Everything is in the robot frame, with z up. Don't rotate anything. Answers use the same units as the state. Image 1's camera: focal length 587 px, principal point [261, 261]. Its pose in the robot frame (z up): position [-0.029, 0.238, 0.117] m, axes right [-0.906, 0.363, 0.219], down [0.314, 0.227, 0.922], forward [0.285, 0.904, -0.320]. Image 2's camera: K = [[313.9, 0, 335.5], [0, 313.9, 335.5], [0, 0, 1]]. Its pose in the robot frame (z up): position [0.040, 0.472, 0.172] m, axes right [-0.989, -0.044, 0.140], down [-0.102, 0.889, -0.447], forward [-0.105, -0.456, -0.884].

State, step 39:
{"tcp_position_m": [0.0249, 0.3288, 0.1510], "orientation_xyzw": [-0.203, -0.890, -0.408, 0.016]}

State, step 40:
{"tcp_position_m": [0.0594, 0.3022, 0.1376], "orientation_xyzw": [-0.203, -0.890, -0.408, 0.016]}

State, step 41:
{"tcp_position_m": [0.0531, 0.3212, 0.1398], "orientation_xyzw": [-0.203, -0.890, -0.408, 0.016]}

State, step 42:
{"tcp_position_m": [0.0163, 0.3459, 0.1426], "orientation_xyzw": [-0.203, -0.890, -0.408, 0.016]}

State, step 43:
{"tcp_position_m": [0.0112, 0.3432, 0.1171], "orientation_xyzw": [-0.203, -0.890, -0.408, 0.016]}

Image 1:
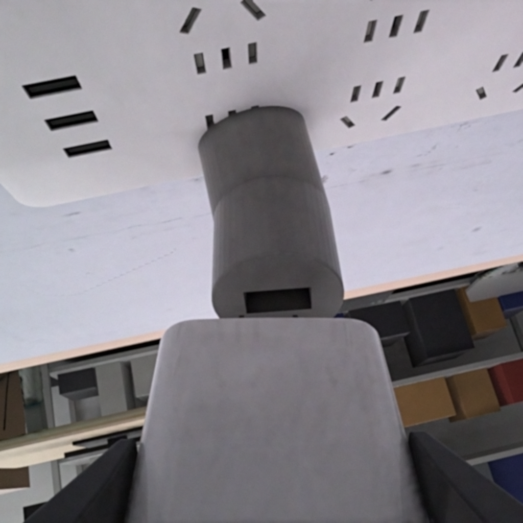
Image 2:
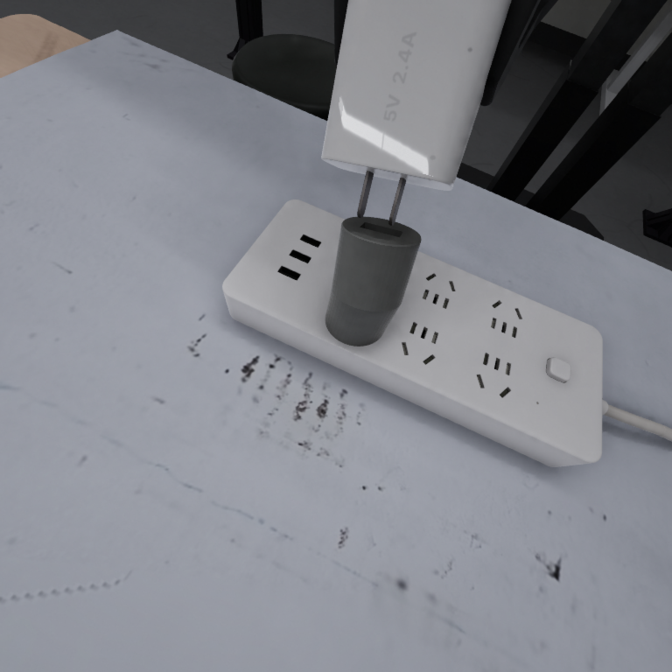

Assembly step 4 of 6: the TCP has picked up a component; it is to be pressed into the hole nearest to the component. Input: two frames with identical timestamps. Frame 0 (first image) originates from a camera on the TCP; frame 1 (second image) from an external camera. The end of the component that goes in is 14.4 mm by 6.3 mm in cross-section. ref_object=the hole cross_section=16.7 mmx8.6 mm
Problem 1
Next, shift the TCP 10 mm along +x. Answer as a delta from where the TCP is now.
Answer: [0.0100, 0.0000, 0.0000]
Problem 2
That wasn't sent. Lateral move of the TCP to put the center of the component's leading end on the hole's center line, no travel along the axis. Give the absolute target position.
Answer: [0.0074, 0.3415, 0.1162]
